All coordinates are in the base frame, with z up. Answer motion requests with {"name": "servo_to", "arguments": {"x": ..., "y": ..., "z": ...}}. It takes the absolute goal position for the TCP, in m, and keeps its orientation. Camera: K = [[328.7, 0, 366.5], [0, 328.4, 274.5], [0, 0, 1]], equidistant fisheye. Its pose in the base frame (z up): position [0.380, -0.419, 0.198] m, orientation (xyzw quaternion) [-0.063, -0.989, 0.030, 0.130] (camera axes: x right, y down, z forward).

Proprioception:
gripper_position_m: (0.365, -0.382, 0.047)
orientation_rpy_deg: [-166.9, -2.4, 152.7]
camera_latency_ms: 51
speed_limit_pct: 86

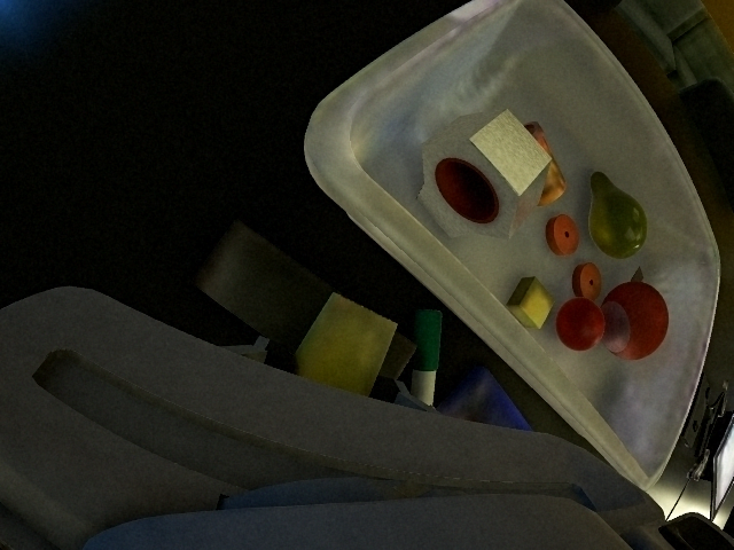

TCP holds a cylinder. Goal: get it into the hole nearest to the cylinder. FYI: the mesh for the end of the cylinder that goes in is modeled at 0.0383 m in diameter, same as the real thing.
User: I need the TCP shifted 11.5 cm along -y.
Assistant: {"name": "servo_to", "arguments": {"x": 0.365, "y": -0.497, "z": 0.047}}
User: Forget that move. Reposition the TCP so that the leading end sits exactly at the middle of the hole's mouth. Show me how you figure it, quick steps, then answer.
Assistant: Now at (0.365, -0.382, 0.047)
Move by (-0.068, -0.054, -0.008)
x: 0.365 - 0.068 = 0.297
y: -0.382 - 0.054 = -0.436
z: 0.047 - 0.008 = 0.039
Answer: {"name": "servo_to", "arguments": {"x": 0.297, "y": -0.436, "z": 0.039}}
